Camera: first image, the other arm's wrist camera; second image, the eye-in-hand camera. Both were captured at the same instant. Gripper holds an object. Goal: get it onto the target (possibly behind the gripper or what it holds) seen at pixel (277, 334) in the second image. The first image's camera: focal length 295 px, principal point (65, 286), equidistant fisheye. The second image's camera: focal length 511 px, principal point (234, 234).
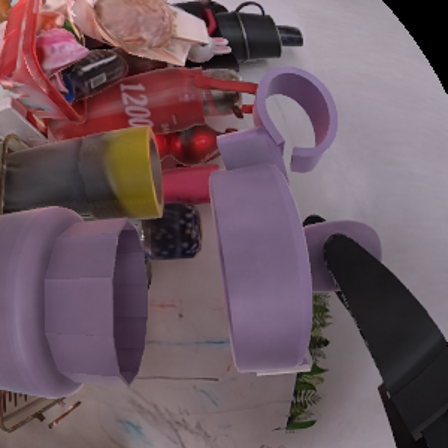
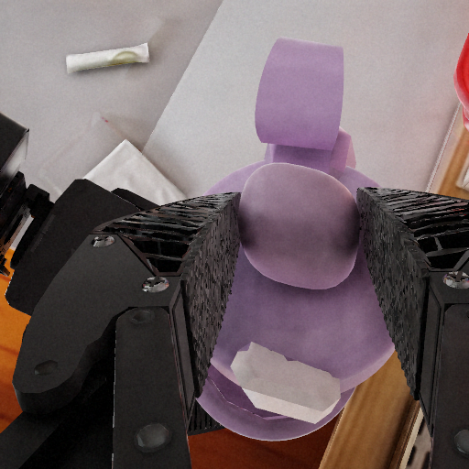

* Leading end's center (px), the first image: (230, 271)
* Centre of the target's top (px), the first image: (134, 302)
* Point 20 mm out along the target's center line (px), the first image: (180, 302)
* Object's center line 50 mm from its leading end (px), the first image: (344, 254)
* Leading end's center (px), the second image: (294, 286)
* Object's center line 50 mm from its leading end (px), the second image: (289, 218)
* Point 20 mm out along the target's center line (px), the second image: (281, 328)
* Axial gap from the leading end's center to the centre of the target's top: 42 mm
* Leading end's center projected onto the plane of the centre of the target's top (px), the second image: (282, 305)
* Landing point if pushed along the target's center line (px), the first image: (132, 273)
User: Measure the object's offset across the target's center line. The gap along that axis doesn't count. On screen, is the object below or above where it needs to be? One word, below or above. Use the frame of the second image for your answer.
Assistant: above
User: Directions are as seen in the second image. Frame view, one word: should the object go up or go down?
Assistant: down
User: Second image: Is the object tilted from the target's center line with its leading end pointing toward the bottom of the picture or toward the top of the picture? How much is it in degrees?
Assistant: Down, 10°
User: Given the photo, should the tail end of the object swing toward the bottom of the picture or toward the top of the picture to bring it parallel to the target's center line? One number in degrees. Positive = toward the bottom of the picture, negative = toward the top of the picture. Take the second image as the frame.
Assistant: 10
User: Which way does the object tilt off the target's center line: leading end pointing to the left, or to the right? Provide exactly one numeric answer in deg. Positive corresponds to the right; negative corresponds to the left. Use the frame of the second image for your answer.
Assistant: 8
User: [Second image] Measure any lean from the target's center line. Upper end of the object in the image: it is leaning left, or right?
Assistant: left
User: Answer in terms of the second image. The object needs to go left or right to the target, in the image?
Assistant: Left
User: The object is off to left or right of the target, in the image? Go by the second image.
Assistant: Right
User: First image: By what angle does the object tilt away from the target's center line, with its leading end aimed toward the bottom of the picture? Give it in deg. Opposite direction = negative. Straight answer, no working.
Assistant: 6
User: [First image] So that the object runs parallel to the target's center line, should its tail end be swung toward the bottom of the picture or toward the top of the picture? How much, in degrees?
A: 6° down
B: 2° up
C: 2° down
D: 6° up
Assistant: A
